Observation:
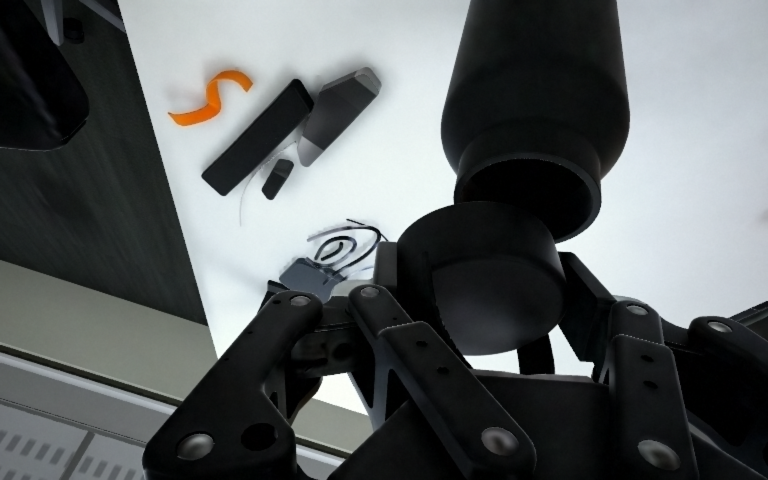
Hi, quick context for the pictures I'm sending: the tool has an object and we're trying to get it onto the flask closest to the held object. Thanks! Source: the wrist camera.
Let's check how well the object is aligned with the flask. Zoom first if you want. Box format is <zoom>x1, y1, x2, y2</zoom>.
<zoom>310, 0, 710, 400</zoom>
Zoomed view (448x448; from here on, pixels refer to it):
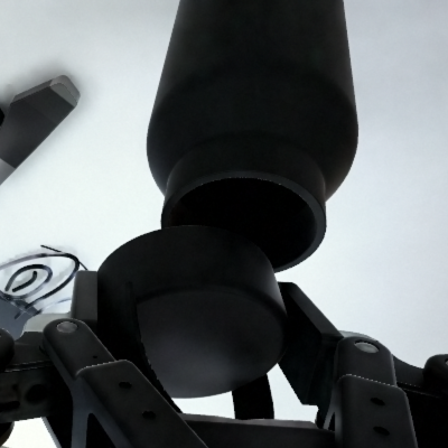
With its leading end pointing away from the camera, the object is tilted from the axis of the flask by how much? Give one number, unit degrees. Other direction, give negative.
7
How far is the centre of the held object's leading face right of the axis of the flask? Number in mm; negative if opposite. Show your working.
Leading end at [180, 292], flask at [239, 230]
Gap along the axis ≈ 19.0 mm
Pushed straight on, it lands at [187, 248]
Its miss has a component of 49.1 px left
Scale that way ≈ 3.0 px/mm
Offset = 49.1 / 3.0 = 16.4 mm
So: -16.4
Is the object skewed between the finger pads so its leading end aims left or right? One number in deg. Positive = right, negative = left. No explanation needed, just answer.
0
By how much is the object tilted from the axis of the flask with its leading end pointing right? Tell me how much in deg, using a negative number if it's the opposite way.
-12
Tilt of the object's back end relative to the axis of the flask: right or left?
right
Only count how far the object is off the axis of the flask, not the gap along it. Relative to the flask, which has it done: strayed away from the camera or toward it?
away
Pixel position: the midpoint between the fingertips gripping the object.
[178, 296]
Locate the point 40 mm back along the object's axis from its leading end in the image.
[194, 398]
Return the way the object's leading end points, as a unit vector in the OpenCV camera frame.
[0.04, -0.71, 0.70]
